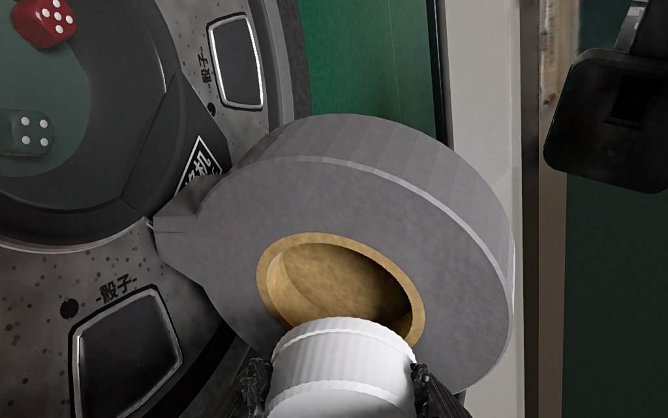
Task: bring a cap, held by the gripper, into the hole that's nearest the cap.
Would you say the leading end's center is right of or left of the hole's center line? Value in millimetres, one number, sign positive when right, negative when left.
6.5

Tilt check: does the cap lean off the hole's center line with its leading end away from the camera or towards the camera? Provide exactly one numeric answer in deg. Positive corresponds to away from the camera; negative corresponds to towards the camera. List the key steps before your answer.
Leading end at [343, 365]
10 mm back along its center line: [341, 407]
If it were straight, that would be at [328, 407]
The difference has a component of 2.7 px towards the camera
At about 2.54 px/mm, that's 2.7 / 2.54 = 1.1 mm
Its tail end leans asin(1.1 / 10) = 6° that way, so its leading end points away from the camera
So: 6

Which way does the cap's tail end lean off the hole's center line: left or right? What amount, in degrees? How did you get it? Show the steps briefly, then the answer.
Leading end at [343, 365]
10 mm back along its center line: [341, 407]
If it were straight, that would be at [328, 407]
The difference has a component of 12.2 px right
At about 5.1 px/mm, that's 12.2 / 5.1 = 2.4 mm
Its tail end leans asin(2.4 / 10) = 14° that way, so its leading end points left
So: Right, 14°

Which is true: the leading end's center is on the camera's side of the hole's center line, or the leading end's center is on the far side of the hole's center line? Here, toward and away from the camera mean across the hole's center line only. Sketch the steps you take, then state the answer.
Leading end at [343, 365], hole at [336, 302]
Gap along the axis ≈ 9.2 mm
Pushed straight in, it lands at [355, 332]
Its miss has a component of 19.8 px away from the camera
Scale that way ≈ 2.76 px/mm
Offset = 19.8 / 2.76 = 7.2 mm
So: Far side

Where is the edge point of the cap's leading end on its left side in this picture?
[273, 350]

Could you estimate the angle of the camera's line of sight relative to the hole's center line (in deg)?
51°
